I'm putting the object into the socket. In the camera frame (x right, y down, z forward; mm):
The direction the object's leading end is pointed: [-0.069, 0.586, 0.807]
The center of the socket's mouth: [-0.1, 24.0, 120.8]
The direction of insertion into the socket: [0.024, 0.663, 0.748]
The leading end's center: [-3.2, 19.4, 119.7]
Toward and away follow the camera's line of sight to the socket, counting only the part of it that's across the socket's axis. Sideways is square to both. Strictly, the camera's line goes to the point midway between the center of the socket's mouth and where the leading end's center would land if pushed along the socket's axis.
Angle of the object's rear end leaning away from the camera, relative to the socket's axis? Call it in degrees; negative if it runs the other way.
-6
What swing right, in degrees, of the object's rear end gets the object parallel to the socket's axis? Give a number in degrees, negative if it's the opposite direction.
-5
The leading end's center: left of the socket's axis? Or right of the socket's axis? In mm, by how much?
Left, 2.8 mm
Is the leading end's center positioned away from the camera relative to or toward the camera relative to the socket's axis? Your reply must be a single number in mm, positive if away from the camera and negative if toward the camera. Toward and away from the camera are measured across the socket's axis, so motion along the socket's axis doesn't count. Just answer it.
2.9
